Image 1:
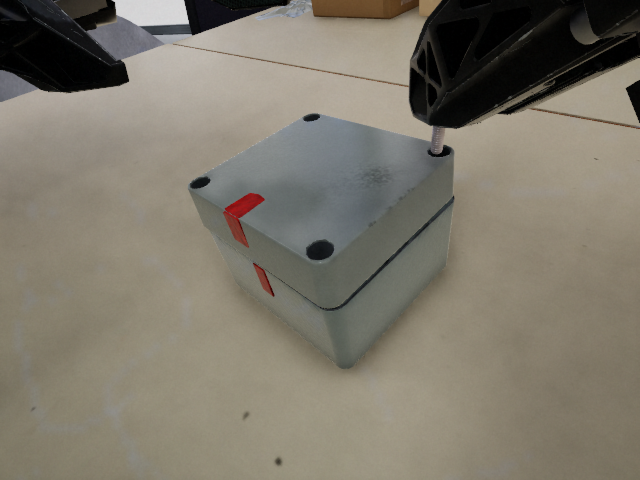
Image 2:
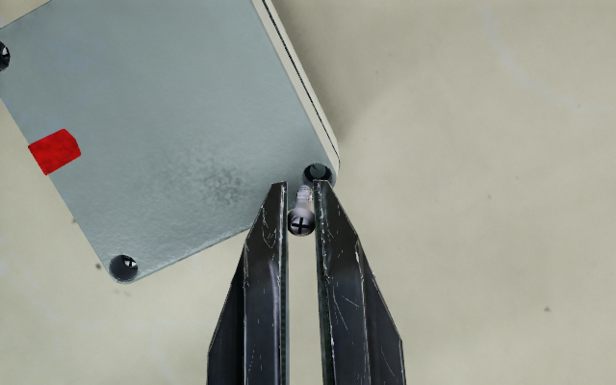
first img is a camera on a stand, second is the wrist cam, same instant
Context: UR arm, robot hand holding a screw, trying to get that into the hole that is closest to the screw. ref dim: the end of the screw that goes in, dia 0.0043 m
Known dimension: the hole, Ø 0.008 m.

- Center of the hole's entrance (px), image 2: x=317, y=178
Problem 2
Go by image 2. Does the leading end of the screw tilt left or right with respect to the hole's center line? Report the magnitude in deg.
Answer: Left, 0.3°
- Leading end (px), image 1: x=436, y=151
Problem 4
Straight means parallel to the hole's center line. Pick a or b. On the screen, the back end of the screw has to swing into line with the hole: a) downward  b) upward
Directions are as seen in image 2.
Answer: b
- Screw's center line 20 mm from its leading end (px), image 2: x=301, y=219
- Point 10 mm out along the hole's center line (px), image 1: x=440, y=125
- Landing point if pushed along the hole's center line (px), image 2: x=305, y=189
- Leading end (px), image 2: x=304, y=191
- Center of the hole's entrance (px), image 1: x=439, y=150
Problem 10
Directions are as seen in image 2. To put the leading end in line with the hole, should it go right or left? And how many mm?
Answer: Right, 3 mm
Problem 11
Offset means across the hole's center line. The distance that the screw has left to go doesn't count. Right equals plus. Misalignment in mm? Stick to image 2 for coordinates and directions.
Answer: -3 mm
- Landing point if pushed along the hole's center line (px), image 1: x=436, y=157
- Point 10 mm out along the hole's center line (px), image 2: x=315, y=187
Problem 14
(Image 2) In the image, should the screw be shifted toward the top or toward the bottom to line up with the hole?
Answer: Toward the top
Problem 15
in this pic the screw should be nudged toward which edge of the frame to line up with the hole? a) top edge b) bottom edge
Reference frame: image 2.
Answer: a
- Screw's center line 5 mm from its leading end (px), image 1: x=437, y=139
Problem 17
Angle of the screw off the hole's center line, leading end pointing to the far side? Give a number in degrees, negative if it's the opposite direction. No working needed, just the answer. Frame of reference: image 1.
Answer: 3.7
